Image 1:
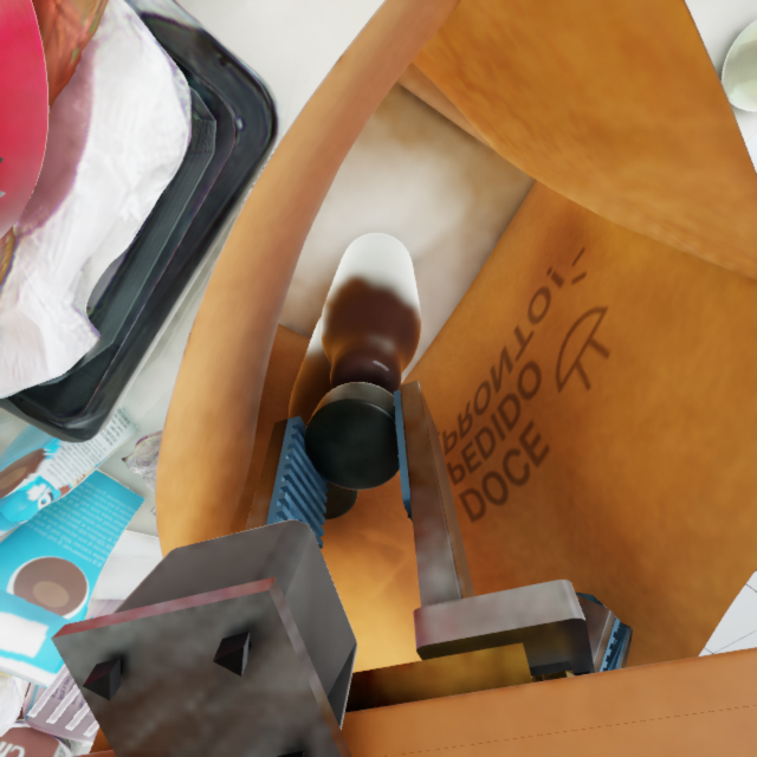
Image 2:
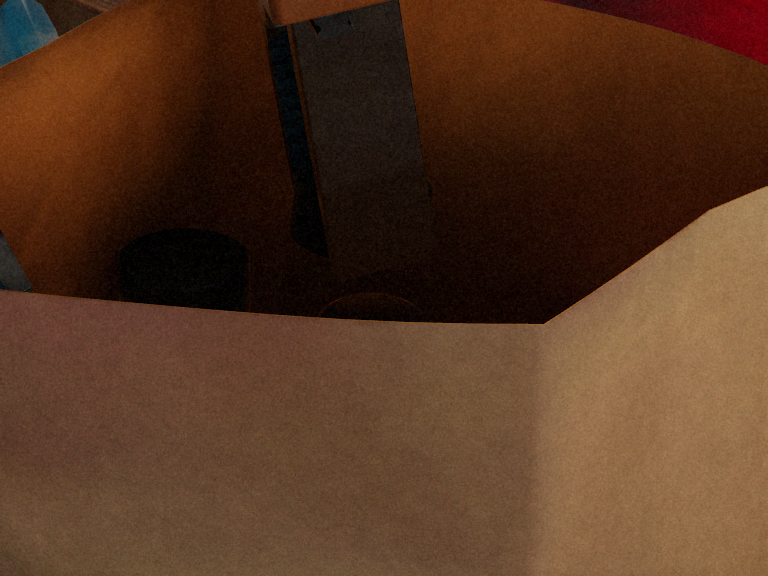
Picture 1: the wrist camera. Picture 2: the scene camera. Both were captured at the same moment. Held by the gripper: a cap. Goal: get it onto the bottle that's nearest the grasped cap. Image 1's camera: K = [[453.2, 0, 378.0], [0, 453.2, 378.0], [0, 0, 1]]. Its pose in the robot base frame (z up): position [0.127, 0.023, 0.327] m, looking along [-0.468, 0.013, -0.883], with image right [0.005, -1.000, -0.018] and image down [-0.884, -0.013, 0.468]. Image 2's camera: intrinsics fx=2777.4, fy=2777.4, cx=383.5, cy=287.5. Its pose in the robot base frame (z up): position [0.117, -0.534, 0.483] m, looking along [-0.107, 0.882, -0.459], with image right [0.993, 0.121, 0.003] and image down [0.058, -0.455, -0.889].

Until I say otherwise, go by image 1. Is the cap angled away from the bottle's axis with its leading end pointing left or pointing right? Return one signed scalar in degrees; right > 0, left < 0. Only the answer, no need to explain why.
6
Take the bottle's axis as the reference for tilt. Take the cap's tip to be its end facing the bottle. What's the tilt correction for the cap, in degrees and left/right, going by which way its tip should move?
6° left
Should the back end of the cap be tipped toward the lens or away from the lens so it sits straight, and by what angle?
Away from the lens, 6°
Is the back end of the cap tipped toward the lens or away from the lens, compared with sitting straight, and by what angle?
Toward the lens, 6°
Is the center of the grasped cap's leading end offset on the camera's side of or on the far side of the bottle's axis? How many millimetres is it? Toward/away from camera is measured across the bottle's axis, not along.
3.2 mm to the far side
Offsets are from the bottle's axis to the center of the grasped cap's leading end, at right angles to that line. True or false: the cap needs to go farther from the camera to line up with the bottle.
False
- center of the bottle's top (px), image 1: [364, 390]
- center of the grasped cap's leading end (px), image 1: [361, 425]
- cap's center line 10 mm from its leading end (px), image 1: [356, 439]
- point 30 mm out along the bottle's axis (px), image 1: [360, 438]
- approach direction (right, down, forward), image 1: [0.02, -0.47, 0.88]
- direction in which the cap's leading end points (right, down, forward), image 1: [0.11, -0.36, 0.93]
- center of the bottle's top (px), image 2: [370, 310]
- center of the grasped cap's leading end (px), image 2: [357, 239]
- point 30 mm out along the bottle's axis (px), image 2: [371, 193]
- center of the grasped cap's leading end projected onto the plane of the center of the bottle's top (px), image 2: [357, 308]
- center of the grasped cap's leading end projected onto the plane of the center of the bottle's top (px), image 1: [363, 398]
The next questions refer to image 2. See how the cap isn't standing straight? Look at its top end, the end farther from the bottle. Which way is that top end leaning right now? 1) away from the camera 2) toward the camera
1
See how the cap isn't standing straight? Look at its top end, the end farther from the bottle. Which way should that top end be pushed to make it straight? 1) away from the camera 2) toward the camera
2
